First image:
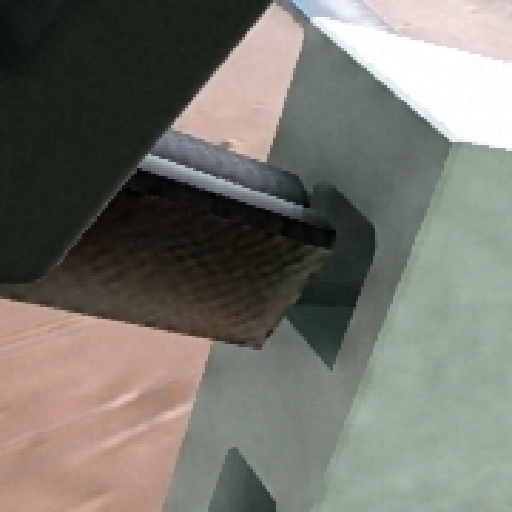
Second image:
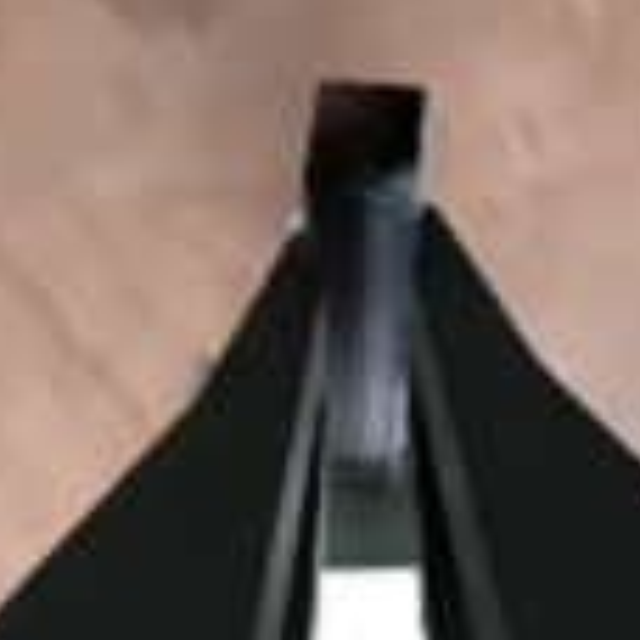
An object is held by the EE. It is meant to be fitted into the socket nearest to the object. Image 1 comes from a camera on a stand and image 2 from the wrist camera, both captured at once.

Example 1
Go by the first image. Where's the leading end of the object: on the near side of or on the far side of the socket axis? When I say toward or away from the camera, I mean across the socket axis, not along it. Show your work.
The first image: leading end at (275, 259), socket at (325, 271)
The second image: leading end at (364, 424), socket at (352, 443)
Let g be the gap along the axis, d the offset away from the first image's camera, and s the offset downward in the first image
s ≈ -0.8 mm
In the first image it looks 3.9 mm out along the axis: 0.83 g + 0.56 d = 3.9
In the second image it looks 1.5 mm across the axis (right is positive): 0.85 d - 0.52 s = 1.5
Solving: g = 3.8 mm, d = 1.3 mm
Answer: far side

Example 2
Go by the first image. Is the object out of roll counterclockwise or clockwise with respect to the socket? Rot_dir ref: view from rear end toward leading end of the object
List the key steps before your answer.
Across its leading end, its midline runs from (237, 312) to (315, 203)
Matched to the socket, that would run from (241, 318) to (310, 197)
So it's rolled about 8° clockwise
Answer: clockwise

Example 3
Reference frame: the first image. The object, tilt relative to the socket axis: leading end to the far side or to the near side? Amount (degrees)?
8° to the far side

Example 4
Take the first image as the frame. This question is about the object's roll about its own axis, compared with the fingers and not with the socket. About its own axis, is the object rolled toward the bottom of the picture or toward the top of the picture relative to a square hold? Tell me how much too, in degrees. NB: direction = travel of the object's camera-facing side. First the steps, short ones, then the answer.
Across its leading end, its midline runs from (237, 312) to (315, 203)
Square in the fingers, that would run from (240, 317) to (312, 198)
So it's rolled about 7° toward the bottom of the picture
Answer: 7° down

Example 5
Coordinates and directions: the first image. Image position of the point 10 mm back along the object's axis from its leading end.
(168, 225)

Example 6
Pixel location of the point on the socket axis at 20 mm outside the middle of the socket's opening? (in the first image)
(80, 259)

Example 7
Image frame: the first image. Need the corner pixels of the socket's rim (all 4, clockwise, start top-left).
(319, 171), (382, 233), (331, 371), (275, 305)

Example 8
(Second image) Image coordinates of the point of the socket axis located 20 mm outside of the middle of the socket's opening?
(351, 336)

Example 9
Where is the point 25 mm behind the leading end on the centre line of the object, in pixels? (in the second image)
(364, 330)

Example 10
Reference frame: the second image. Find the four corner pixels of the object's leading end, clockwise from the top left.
(332, 374), (407, 382), (399, 478), (320, 468)

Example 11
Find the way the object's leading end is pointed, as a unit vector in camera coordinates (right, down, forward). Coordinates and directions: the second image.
[0.03, 0.64, 0.77]

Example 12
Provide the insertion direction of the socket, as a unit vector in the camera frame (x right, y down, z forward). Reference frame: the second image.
[0.02, 0.80, 0.60]

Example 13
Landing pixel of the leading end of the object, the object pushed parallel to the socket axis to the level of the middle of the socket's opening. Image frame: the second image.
(364, 444)

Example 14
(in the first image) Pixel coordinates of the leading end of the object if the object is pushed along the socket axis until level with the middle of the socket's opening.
(316, 261)

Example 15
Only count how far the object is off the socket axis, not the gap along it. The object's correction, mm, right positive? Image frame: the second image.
-1.5 mm

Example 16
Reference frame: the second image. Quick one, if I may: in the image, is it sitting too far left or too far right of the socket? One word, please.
right
